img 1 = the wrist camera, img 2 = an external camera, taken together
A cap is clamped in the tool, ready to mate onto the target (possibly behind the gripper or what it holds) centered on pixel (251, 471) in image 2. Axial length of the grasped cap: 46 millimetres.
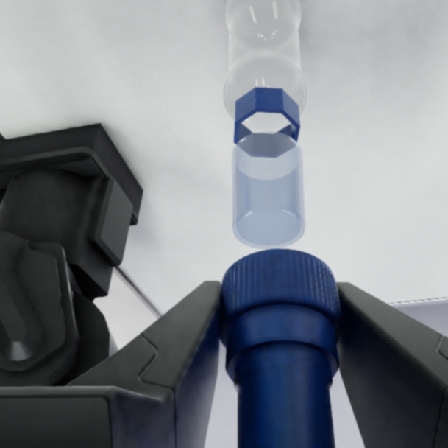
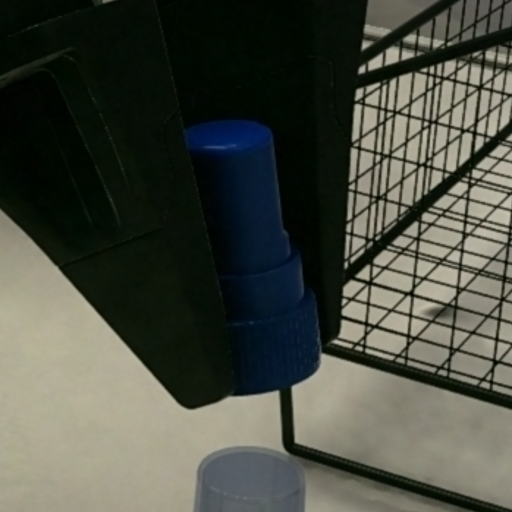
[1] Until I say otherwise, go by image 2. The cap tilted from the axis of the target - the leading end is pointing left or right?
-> right
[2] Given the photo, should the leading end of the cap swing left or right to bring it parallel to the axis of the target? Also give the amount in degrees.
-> 8.9° left
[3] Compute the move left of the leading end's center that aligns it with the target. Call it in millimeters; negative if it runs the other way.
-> -2.5
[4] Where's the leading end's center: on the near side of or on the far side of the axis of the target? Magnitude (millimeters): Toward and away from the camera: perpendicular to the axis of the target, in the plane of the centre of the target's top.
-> 3.7 mm to the far side
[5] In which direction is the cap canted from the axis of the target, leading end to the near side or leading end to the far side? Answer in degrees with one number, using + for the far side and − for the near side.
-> -5.9
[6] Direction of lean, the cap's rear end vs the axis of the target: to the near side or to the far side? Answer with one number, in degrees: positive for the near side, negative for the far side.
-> -5.9
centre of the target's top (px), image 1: (269, 231)
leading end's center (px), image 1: (278, 287)
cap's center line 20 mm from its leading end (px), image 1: (281, 361)
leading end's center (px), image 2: (245, 368)
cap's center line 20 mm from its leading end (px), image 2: (235, 266)
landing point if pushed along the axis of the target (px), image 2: (239, 460)
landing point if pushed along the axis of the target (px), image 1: (275, 222)
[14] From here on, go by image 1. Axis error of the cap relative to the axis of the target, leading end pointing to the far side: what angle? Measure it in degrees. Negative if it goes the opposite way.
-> 10.7
